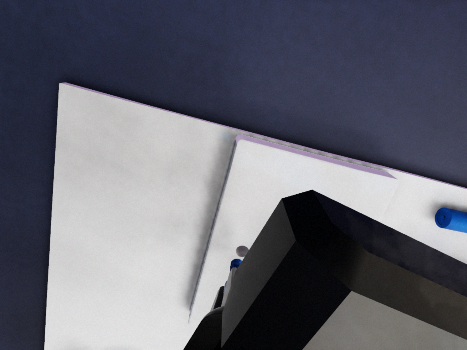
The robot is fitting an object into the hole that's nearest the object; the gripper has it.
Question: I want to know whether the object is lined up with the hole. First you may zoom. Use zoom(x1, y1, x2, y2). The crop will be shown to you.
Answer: zoom(190, 200, 290, 300)
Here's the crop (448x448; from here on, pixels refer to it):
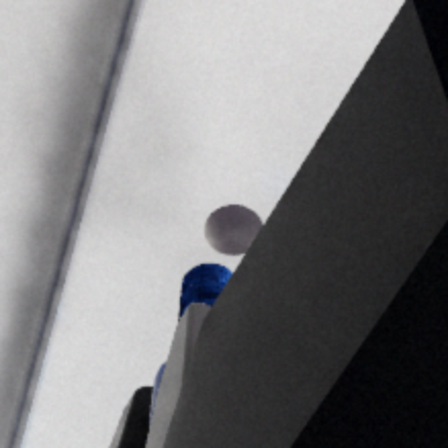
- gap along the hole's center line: 13.9 mm
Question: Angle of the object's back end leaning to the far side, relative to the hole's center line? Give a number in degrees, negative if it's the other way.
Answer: 1.1
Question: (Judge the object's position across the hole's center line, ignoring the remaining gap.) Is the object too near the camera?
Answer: Yes
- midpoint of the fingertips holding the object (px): (197, 371)
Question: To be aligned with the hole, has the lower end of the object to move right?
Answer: yes
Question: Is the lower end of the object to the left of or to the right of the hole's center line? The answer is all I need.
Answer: left
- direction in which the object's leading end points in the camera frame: [0.06, -0.37, 0.93]
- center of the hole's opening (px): (233, 230)
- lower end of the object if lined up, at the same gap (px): (237, 287)
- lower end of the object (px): (209, 284)
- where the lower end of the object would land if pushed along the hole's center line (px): (207, 227)
